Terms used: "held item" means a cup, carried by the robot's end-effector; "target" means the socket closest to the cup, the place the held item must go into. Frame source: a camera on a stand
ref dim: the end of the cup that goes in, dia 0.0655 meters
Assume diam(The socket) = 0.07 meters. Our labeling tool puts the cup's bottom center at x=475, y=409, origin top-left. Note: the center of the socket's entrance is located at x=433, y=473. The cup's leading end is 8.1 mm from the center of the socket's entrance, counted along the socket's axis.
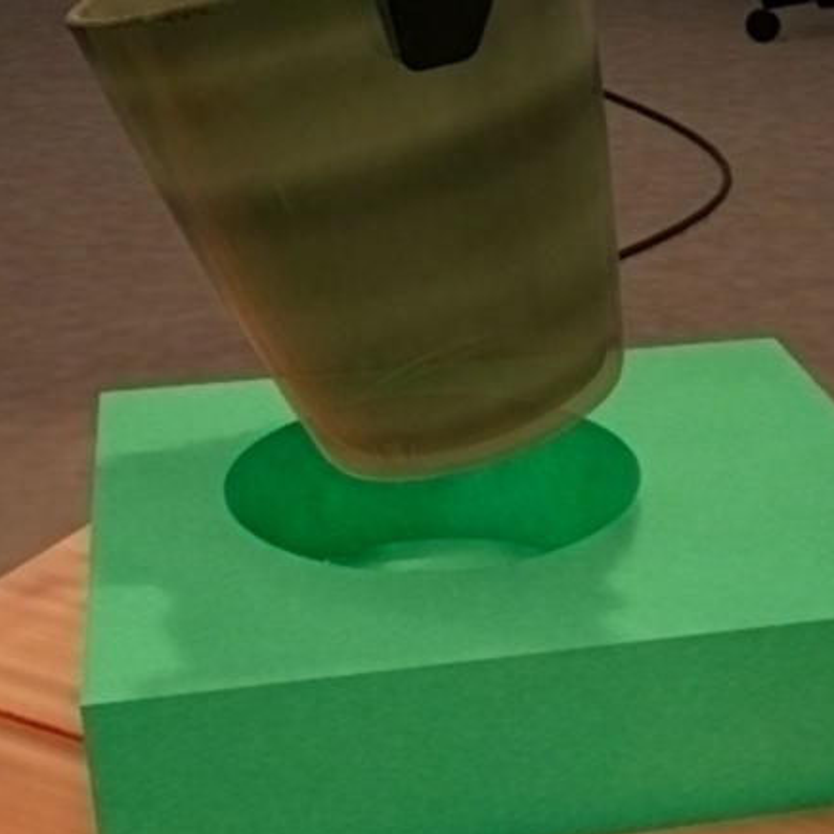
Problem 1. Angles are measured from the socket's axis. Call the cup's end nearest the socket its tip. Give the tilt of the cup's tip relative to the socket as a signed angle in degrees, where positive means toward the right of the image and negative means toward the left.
+15.6°

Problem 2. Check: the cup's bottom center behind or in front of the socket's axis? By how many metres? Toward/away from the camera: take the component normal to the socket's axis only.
behind, 0.0082 m
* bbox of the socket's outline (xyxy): [223, 394, 641, 571]
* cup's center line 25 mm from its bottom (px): x=431, y=276
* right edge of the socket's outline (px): x=640, y=466
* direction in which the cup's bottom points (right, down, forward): [0.27, 0.87, 0.41]
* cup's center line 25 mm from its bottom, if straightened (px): x=471, y=270
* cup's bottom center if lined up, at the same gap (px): x=432, y=429
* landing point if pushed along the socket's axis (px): x=476, y=452
